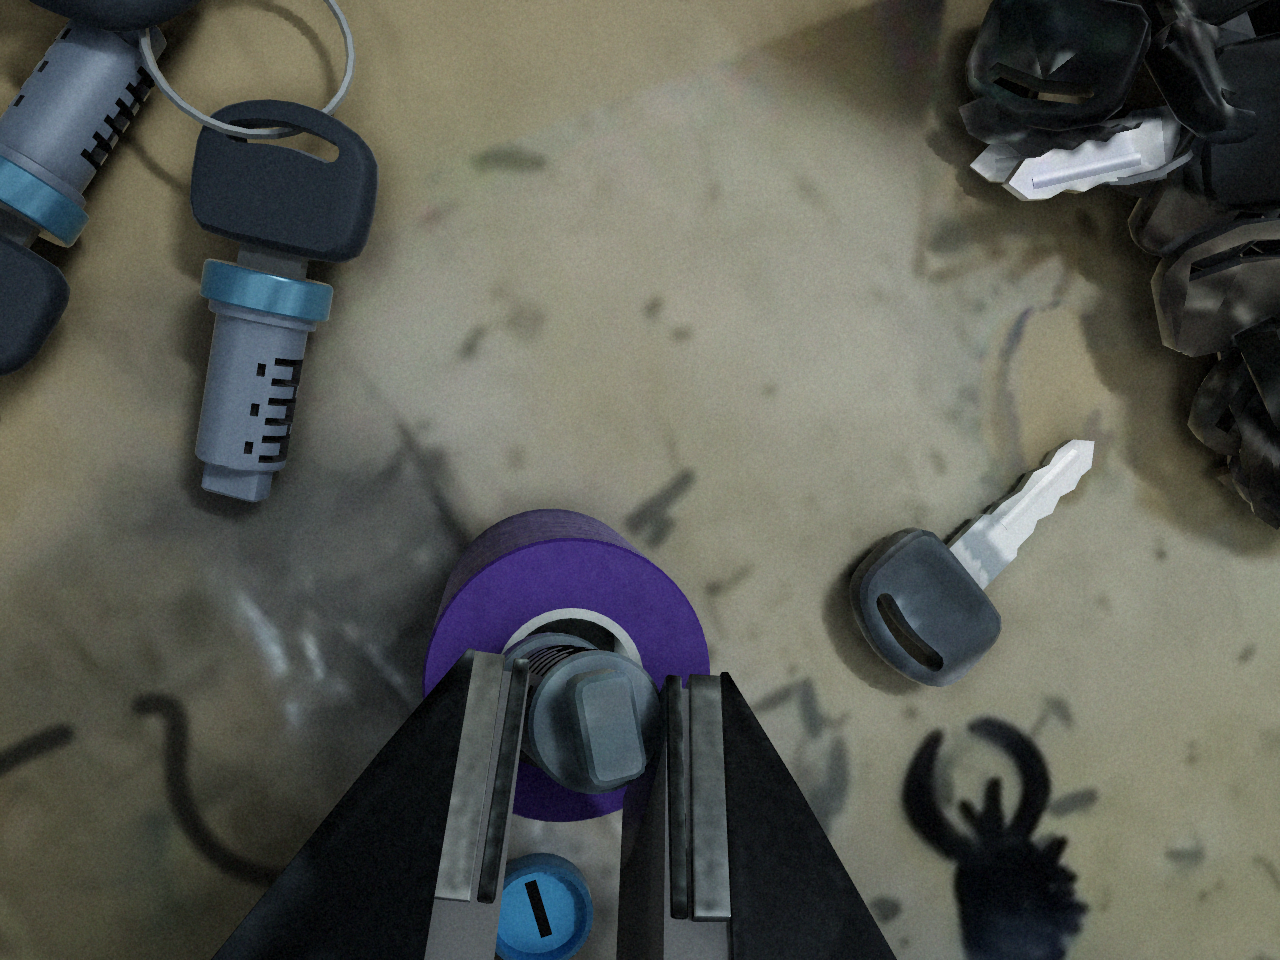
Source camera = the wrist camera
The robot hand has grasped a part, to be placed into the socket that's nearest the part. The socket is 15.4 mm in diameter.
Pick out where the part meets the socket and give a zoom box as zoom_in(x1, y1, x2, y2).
zoom_in(300, 520, 720, 940)
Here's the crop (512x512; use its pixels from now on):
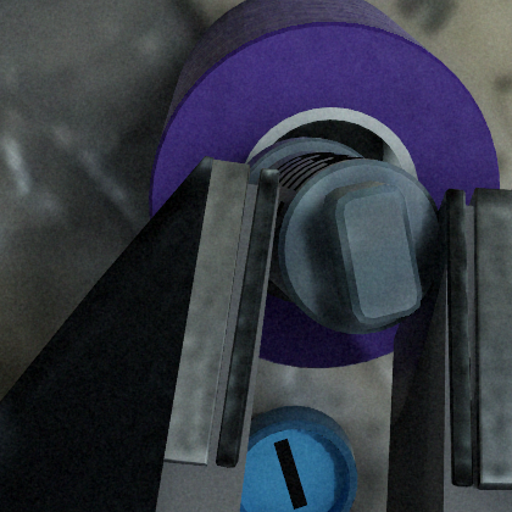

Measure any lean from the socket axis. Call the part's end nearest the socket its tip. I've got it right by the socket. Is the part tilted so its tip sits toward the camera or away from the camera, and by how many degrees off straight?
Tip away from the camera, 9°

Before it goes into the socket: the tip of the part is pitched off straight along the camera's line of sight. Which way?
Away from the lens

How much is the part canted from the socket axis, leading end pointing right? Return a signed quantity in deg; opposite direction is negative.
-9

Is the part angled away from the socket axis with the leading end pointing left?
yes

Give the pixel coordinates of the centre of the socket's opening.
(328,197)

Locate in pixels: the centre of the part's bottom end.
(302,215)

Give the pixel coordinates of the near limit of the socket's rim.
(310,122)

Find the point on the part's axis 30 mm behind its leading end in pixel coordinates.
(377,252)

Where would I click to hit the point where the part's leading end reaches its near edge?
(282,140)

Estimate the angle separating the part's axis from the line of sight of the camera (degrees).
11 degrees

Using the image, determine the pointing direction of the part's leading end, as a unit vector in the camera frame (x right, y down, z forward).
[-0.26, 0.13, 0.96]

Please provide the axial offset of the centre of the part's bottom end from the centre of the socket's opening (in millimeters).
4 mm

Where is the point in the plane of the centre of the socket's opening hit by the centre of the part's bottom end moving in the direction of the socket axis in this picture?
(300,204)
